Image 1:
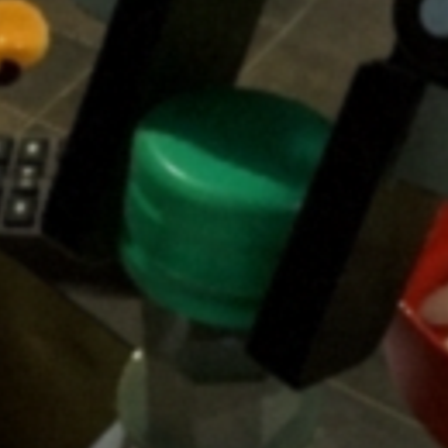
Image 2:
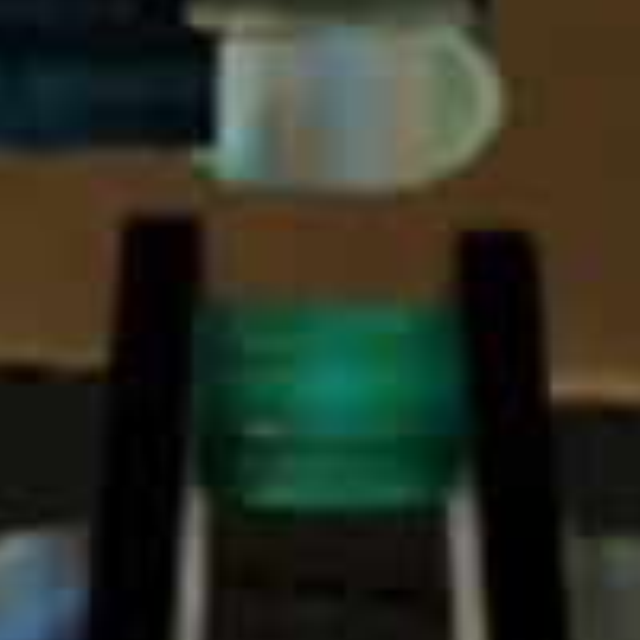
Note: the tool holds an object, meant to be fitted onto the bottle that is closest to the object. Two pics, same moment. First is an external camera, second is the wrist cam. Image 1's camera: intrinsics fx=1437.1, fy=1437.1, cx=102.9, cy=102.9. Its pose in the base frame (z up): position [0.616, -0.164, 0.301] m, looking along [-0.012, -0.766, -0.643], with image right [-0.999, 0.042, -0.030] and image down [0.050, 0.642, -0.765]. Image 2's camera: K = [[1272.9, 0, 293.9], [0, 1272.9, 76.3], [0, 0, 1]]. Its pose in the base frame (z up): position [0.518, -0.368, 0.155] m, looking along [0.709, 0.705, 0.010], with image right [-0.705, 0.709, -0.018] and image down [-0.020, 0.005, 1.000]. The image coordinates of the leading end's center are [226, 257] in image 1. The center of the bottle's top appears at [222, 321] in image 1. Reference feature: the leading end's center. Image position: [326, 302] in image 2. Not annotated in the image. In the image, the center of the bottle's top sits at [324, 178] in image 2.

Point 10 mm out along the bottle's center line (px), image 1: [223, 265]
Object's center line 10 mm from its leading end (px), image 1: [239, 188]
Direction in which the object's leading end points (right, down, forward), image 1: [-0.11, 0.84, 0.52]
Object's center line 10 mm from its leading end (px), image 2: [325, 412]
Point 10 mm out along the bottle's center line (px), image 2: [322, 285]
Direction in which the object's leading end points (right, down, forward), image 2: [0.01, -0.98, 0.19]
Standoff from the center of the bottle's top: 11.6 mm
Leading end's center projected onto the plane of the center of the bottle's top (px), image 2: [328, 178]
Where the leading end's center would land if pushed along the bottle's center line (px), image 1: [224, 323]
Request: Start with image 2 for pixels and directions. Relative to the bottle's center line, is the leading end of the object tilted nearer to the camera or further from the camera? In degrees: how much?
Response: 11° further
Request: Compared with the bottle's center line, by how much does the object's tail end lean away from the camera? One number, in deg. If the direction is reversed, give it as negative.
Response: -11
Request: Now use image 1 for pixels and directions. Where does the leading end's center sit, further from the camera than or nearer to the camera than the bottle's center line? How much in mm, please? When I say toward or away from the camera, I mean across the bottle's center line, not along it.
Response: 0.2 mm nearer
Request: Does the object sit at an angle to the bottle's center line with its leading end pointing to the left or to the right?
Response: Left
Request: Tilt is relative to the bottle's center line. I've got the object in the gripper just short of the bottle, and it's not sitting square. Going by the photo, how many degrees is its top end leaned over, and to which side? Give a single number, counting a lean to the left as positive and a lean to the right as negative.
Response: -7°
